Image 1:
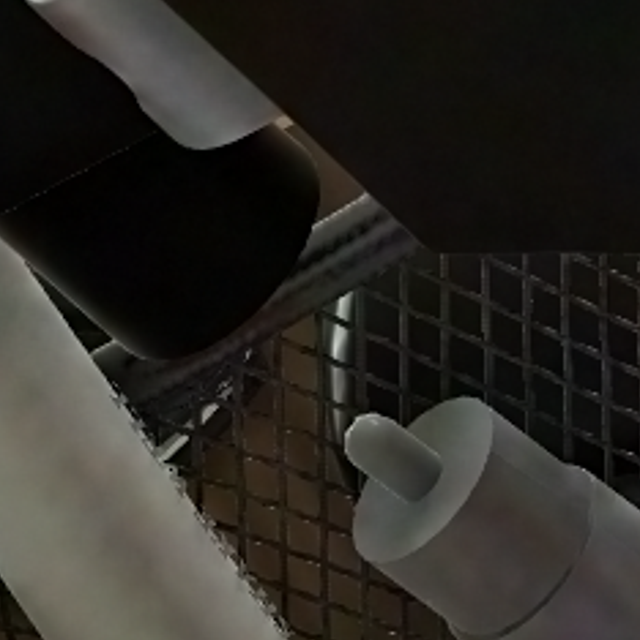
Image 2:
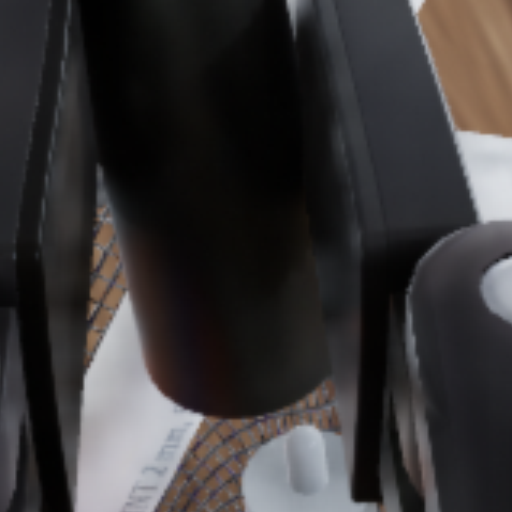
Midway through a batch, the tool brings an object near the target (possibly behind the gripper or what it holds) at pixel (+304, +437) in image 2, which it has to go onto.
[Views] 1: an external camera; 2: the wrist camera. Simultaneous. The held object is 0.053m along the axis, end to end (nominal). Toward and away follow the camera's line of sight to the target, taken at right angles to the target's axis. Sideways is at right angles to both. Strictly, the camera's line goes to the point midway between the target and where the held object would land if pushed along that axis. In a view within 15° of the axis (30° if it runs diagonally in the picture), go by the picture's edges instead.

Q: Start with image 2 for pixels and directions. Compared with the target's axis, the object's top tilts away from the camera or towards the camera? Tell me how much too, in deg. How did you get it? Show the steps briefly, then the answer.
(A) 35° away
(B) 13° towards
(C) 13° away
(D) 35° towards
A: Lower end at (244, 337)
30 mm back along its center line: (194, 75)
If it were straight, that would be at (235, 135)
The difference has a component of 67.6 px away from the camera
At about 10.18 px/mm, that's 67.6 / 10.18 = 6.6 mm
Its top leans asin(6.6 / 30) = 13° that way, so its lower end points towards the camera
So: C
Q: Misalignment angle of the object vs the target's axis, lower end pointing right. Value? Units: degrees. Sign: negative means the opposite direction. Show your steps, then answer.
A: Lower end at (244, 337)
30 mm back along its center line: (194, 75)
If it were straight, that would be at (235, 135)
The difference has a component of 43.7 px left
At about 13.1 px/mm, that's 43.7 / 13.1 = 3.3 mm
Its top leans asin(3.3 / 30) = 6° that way, so its lower end points right
So: 6
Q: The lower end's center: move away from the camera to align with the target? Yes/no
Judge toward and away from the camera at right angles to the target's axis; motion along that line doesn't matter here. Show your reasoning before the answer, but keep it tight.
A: Image 2: lower end at (244, 337), target at (304, 437)
Image 1: lower end at (218, 250), target at (362, 425)
Let g be the gap along the axis, d the offset away from image 2's camera, and s the offset to the right in image 2
s ≈ -5.8 mm
In image 2 it looks 8.5 mm out along the axis: 0.43 g + 0.9 d + 0.04 s = 8.5
In image 1 it looks 15.5 mm out along the axis: 0.8 g + 0.33 d + 0.5 s = 15.5
Solving: g = 23.7 mm, d = -1.6 mm
So: yes
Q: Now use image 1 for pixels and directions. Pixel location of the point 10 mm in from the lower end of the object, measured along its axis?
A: (123, 169)
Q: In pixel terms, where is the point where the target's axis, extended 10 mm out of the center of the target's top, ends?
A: (302, 329)
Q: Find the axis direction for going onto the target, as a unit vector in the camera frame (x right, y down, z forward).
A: [0.39, 0.70, 0.60]
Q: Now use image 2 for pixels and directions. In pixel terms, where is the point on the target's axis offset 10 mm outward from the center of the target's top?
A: (306, 392)
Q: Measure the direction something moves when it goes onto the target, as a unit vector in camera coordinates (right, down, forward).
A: [0.01, 0.69, 0.72]
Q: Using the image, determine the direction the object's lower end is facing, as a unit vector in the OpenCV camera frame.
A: [0.13, 0.83, 0.55]
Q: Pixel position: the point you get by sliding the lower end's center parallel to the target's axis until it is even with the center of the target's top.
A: (249, 450)
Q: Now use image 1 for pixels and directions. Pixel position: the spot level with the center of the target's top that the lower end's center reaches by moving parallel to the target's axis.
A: (363, 480)
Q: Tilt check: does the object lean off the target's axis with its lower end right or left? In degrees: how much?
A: right, 14°
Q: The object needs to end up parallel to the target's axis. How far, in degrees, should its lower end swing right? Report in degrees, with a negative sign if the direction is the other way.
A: -14
